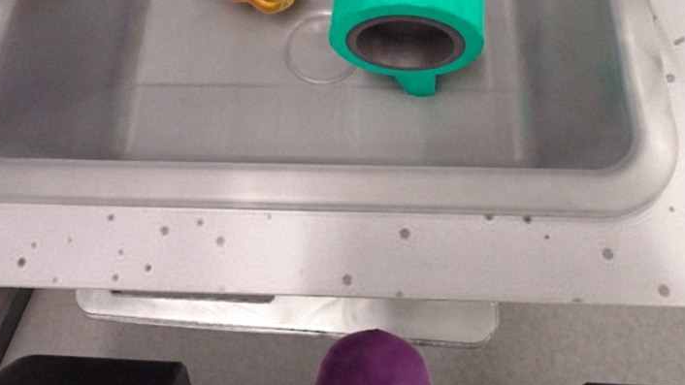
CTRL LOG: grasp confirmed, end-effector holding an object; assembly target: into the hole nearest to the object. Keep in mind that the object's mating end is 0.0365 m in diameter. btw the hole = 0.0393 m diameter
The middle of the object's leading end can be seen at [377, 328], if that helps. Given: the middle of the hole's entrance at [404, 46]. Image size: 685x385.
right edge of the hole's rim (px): [454, 49]
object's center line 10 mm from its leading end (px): [375, 363]
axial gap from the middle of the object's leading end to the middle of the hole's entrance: 102.2 mm
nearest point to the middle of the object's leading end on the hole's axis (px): [384, 329]
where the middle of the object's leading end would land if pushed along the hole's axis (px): [399, 45]
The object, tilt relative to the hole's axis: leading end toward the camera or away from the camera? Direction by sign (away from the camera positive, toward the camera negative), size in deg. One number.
0
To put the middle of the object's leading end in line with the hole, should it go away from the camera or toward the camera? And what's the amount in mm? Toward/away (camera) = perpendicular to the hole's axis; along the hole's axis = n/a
0.7 mm away
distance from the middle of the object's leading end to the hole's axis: 2.3 mm
